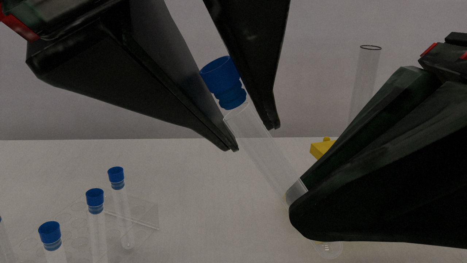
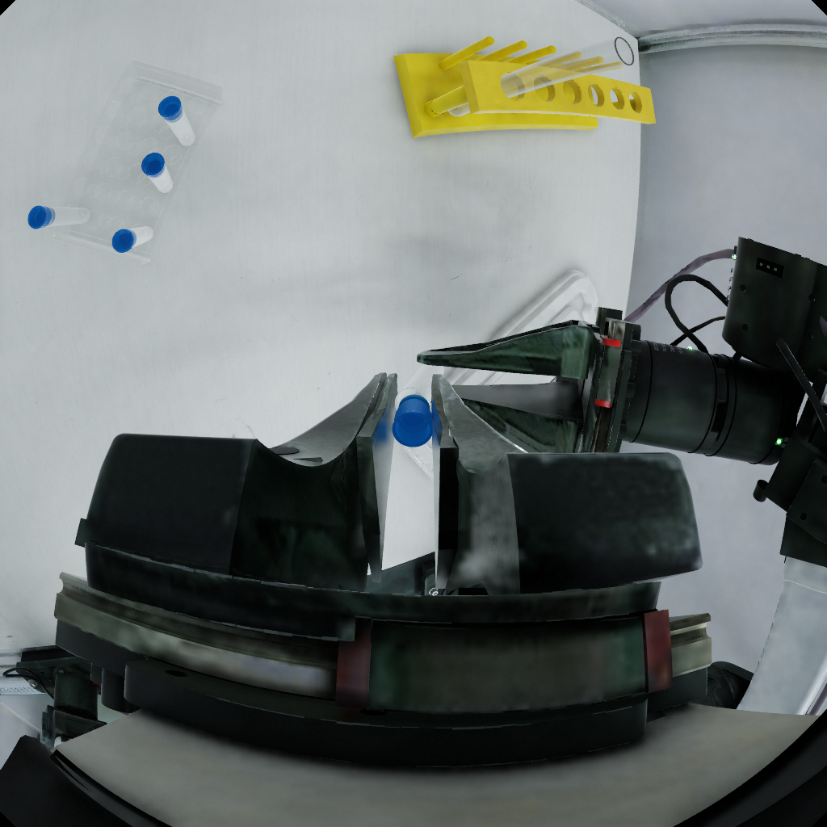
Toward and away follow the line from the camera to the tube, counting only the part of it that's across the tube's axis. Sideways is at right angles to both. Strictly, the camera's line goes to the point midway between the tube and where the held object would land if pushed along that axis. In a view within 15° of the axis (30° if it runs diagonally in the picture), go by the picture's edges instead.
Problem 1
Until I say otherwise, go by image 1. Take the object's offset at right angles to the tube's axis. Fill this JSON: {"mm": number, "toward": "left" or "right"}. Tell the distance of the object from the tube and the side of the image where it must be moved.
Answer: {"mm": 1.6, "toward": "left"}
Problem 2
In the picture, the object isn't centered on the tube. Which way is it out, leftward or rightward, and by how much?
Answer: Rightward, 1.6 mm
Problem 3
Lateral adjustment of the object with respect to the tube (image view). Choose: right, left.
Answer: Left
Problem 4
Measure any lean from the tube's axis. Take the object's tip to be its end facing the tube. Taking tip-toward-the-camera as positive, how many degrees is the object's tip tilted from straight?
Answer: -11 degrees
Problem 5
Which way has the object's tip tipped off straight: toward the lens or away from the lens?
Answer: Away from the lens, by 11°.
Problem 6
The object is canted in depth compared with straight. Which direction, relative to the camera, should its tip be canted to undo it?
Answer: Toward the camera
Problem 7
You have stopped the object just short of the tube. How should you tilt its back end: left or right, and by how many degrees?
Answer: Left, 6°
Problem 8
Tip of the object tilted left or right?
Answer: Left
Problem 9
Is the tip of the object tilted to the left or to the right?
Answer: The tip is tilted to the left.
